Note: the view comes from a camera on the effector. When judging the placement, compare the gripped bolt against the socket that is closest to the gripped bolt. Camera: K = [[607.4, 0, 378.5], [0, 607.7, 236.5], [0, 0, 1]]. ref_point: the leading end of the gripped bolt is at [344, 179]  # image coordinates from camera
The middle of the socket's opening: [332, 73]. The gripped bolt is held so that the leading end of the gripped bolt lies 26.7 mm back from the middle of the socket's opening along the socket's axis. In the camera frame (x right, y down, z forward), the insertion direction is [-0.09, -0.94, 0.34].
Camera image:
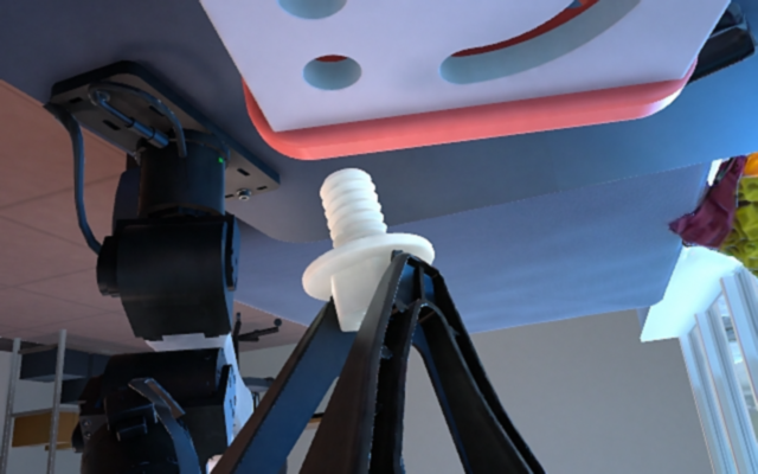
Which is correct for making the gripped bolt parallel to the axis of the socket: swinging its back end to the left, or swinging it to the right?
left

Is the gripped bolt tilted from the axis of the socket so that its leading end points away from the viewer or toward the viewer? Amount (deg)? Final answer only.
away, 5 degrees

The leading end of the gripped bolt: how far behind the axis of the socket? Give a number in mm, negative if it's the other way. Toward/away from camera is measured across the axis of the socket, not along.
8.8

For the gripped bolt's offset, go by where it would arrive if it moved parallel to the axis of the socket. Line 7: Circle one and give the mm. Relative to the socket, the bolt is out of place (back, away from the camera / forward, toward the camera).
Back, away from the camera, 8.8 mm

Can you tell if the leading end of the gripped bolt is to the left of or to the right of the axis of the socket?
right

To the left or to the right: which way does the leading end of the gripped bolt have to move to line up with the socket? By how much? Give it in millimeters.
left, 1.2 mm
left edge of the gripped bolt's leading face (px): [320, 184]
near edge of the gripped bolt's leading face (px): [343, 166]
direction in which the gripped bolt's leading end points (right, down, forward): [-0.25, -0.88, 0.41]
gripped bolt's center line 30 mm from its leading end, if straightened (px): [353, 290]
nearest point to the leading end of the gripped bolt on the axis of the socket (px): [339, 164]
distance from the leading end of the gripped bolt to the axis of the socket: 8.9 mm
